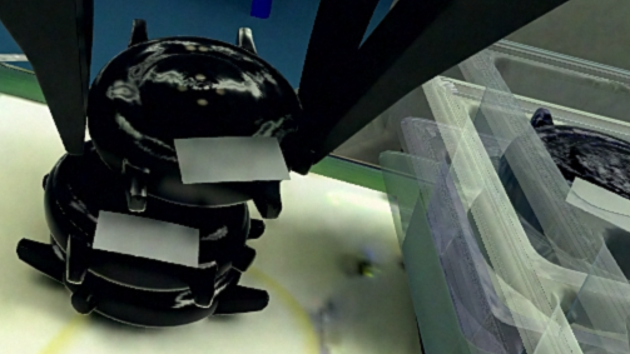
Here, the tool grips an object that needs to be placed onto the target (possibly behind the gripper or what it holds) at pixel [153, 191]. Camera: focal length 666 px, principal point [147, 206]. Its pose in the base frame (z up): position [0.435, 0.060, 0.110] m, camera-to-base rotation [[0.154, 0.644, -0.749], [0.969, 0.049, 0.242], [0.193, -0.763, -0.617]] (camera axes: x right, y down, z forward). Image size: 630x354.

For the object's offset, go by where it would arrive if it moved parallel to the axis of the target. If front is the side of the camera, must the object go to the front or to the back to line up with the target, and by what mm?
To the front, 11.5 mm.
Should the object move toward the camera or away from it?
toward
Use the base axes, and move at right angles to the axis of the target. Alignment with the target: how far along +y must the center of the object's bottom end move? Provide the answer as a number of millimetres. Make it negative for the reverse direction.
-8.2
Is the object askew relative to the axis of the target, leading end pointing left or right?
Right
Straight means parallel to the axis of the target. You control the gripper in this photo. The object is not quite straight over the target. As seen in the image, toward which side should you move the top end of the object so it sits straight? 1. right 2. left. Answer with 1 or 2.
1
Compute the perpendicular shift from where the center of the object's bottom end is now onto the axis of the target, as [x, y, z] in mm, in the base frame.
[9.3, -8.2, 0.0]
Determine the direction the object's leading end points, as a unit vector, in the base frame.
[-0.17, 0.12, -0.98]
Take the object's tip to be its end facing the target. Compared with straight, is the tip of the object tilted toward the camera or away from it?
The tip is tilted 11° away from the camera.
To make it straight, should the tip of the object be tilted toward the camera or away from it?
The tip should be tilted 11° toward the camera.
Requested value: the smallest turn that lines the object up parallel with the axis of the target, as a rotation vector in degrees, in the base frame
[-7, -10, 0]
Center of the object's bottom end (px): [192, 133]
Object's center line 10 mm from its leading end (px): [199, 97]
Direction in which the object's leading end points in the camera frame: [-0.10, 0.64, 0.76]
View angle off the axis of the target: 53 degrees
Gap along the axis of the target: 8.9 mm
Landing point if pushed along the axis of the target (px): [182, 166]
